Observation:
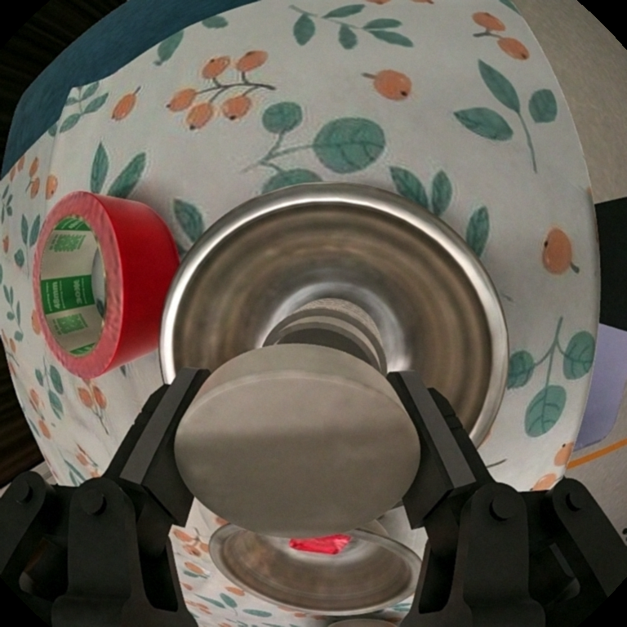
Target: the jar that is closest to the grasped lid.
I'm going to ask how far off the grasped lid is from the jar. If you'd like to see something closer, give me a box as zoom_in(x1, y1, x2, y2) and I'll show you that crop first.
zoom_in(80, 220, 460, 600)
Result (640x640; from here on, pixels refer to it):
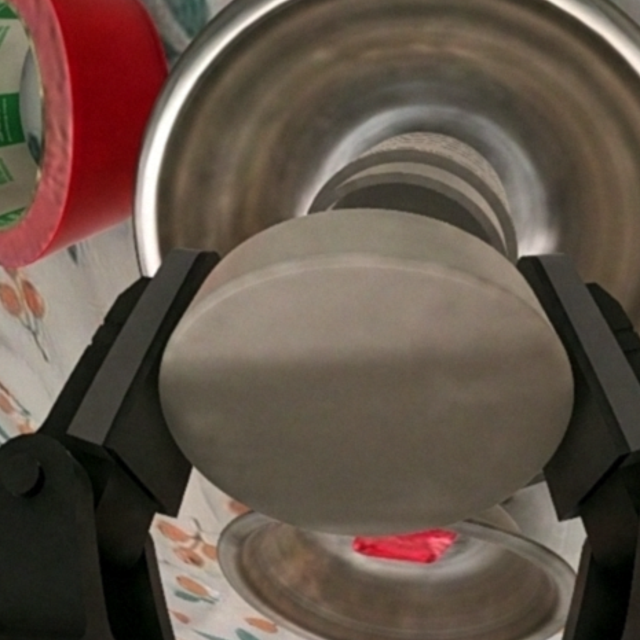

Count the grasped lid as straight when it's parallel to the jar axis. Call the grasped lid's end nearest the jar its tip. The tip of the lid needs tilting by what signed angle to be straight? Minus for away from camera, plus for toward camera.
-3°

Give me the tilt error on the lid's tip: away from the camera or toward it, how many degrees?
Toward the camera, 3°

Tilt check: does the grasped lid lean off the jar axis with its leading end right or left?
left

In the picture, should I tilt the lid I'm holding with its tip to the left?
No

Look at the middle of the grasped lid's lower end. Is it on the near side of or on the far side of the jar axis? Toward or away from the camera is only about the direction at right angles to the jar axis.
far side

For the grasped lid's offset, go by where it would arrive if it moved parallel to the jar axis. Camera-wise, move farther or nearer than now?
Nearer
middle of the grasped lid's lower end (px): (366, 376)
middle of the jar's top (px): (398, 281)
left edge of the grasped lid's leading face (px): (188, 325)
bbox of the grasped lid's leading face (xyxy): [188, 207, 546, 480]
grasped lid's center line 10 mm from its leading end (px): (365, 428)
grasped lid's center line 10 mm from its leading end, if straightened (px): (349, 420)
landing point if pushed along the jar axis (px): (399, 290)
